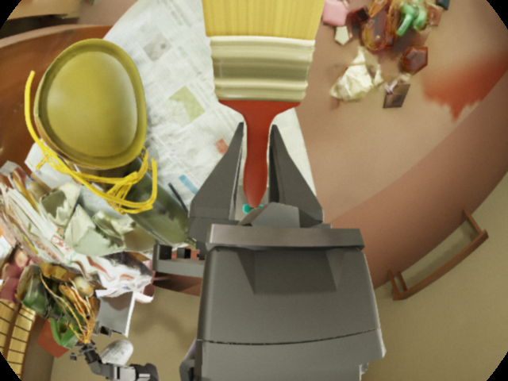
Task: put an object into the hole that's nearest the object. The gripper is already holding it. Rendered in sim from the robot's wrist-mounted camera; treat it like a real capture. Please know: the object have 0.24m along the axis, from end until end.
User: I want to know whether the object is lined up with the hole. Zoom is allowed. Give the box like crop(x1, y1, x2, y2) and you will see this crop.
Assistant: crop(200, 140, 300, 240)
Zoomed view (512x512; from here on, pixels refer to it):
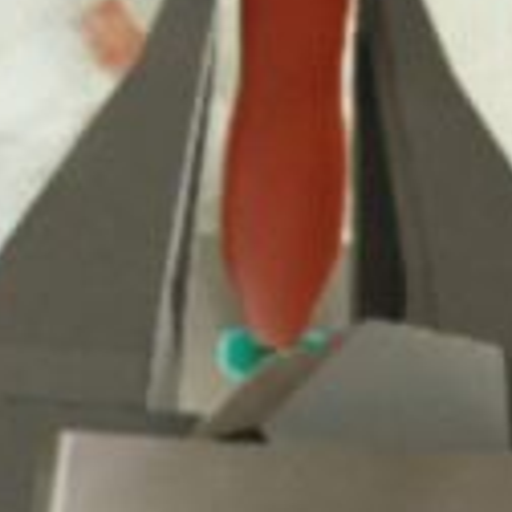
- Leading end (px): (274, 341)
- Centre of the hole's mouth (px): (275, 354)
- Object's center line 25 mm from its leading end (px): (278, 282)
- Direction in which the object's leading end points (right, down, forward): [-0.03, 0.55, 0.84]
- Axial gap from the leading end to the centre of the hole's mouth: 11 mm
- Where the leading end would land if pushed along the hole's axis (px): (269, 362)
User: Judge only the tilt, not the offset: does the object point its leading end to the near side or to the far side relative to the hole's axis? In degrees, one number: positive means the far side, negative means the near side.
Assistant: -1
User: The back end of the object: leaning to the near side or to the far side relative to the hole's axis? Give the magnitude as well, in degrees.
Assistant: 1° to the far side
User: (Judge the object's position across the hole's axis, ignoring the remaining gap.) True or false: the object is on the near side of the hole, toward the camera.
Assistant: True
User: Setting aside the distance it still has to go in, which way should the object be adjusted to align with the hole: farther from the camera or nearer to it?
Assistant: Farther
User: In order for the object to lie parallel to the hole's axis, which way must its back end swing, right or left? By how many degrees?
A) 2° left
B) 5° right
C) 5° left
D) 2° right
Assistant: B
